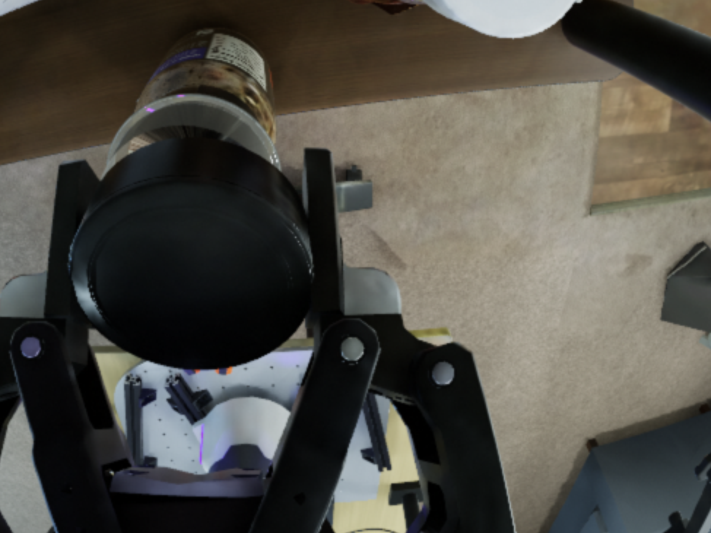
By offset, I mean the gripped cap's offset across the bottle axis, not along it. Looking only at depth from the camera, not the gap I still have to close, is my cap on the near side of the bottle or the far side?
It's on the near side.

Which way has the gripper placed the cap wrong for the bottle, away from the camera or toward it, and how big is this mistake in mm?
Toward the camera, 3.4 mm.

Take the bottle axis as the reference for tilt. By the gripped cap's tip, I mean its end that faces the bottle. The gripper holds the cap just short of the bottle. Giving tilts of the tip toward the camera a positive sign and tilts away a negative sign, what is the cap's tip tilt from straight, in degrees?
+4°

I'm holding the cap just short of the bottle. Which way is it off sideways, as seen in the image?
Right.

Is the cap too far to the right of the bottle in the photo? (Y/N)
Y

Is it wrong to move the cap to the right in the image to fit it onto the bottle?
Yes
